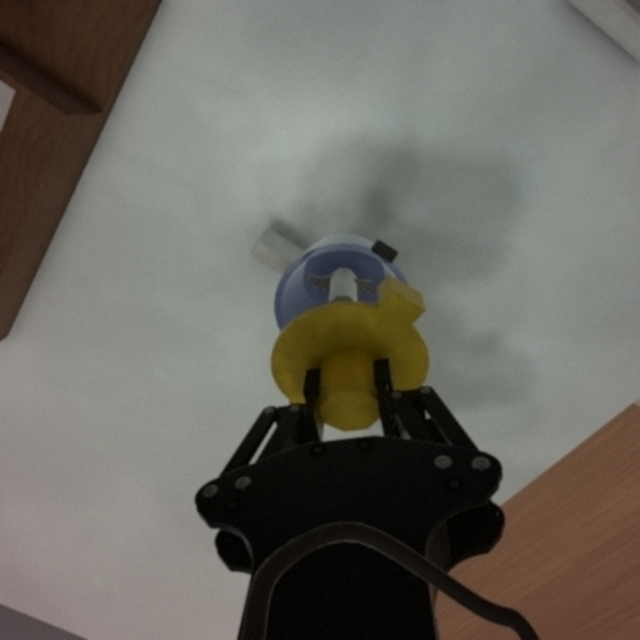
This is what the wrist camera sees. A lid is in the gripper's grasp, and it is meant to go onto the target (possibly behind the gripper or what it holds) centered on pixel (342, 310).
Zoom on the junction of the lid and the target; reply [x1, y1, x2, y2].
[170, 190, 530, 550]
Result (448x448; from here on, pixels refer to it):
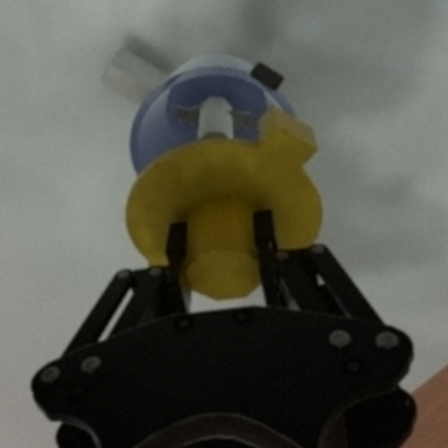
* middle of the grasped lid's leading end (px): [222, 199]
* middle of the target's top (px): [215, 150]
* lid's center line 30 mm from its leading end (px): [224, 261]
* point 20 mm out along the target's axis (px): [214, 173]
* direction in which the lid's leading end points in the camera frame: [0.03, -0.62, 0.78]
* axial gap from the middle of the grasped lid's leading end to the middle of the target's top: 20.9 mm
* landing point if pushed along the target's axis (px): [222, 173]

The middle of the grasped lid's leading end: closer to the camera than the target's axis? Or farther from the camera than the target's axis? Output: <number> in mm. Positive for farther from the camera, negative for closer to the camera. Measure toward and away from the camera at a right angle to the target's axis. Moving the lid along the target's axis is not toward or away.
10.1

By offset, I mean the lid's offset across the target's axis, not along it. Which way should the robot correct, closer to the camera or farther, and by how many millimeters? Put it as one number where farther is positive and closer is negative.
-10.1 mm

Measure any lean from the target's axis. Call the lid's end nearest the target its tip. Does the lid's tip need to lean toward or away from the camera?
It needs to lean away from the camera.

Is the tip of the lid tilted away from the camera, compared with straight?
No

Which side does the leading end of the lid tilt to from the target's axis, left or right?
left

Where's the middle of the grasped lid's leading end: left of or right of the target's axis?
right

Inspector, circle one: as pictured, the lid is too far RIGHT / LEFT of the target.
Right
